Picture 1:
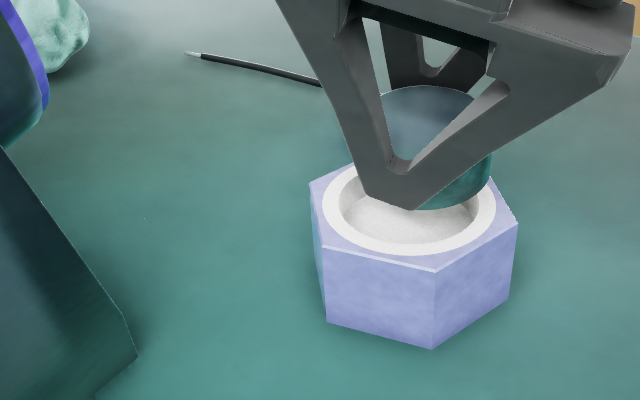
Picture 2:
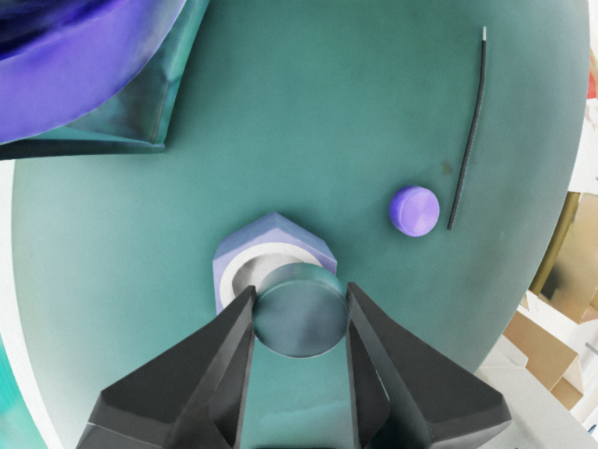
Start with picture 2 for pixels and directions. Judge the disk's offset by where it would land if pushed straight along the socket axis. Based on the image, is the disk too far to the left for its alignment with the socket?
No

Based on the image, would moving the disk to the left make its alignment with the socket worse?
No

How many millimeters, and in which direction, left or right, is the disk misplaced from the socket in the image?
10.3 mm, right

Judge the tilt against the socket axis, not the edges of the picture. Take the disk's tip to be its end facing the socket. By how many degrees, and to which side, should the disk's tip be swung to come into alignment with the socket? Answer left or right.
7 degrees, left

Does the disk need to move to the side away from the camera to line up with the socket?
No

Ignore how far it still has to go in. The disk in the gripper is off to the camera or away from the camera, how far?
Away from the camera, 3.0 mm.

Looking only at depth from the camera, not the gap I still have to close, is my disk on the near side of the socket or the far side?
It's on the far side.
